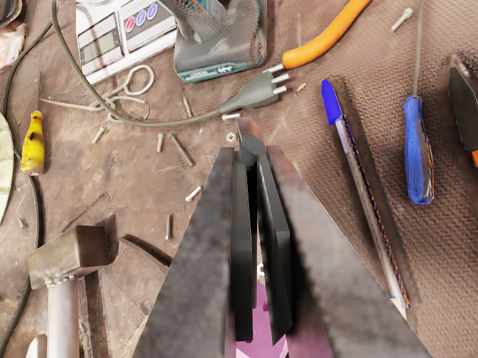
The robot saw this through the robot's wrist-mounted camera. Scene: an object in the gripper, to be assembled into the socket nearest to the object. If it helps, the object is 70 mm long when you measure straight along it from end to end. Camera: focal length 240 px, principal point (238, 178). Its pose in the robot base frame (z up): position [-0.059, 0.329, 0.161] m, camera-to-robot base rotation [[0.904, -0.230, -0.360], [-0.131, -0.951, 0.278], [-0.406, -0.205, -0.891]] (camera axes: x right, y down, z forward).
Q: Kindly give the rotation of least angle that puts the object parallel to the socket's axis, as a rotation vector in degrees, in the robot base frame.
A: [-1, 7, -7]
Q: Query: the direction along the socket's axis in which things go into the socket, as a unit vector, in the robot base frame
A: [-0.47, -0.68, -0.57]
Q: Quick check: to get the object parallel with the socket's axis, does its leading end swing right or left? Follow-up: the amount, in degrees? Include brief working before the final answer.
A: Leading end at (255, 307)
50 mm back along its center line: (248, 187)
If it were straight, that would be at (281, 190)
The difference has a component of 32.3 px left
At about 3.84 px/mm, that's 32.3 / 3.84 = 8.4 mm
Its back end leans asin(8.4 / 50) = 10° that way, so its leading end points right
So: 10° left
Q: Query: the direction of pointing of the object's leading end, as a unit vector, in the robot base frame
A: [-0.31, -0.71, -0.63]
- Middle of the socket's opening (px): (249, 335)
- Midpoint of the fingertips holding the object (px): (250, 183)
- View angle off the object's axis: 34°
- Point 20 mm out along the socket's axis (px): (257, 304)
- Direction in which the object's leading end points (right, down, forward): [0.06, 0.88, 0.47]
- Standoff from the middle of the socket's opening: 17.6 mm
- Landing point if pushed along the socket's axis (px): (249, 333)
